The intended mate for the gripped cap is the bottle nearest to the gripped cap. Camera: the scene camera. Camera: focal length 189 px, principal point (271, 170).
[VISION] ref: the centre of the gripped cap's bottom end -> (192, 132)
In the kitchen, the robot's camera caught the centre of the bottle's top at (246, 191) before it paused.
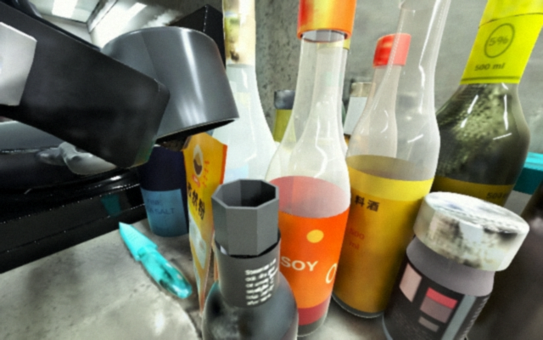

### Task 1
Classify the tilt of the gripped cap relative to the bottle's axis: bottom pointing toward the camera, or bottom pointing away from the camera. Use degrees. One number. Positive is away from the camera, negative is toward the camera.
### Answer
-11.7
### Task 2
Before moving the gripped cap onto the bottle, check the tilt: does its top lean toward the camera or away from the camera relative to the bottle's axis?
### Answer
Away
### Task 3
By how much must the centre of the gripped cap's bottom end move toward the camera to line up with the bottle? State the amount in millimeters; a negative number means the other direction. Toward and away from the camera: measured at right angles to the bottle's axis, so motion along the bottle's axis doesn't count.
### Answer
-1
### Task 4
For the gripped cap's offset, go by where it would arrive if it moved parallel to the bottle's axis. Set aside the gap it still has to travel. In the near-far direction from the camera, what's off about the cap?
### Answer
It's too near the camera.
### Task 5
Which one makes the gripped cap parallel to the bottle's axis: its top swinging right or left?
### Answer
Right
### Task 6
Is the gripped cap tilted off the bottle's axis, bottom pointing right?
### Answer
Yes
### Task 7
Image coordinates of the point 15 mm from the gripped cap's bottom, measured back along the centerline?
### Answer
(175, 87)
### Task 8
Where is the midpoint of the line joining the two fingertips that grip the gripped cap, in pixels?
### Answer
(180, 129)
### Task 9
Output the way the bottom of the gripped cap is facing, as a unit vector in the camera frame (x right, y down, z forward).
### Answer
[0.27, 0.94, 0.22]
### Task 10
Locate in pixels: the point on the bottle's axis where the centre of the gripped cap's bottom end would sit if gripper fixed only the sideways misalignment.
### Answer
(245, 131)
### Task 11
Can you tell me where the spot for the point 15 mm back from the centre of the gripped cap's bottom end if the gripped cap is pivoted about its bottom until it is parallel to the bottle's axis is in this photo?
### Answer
(186, 84)
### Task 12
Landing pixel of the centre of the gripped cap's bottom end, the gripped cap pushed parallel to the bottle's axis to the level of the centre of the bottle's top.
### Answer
(200, 197)
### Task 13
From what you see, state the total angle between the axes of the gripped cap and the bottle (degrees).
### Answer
18.7°
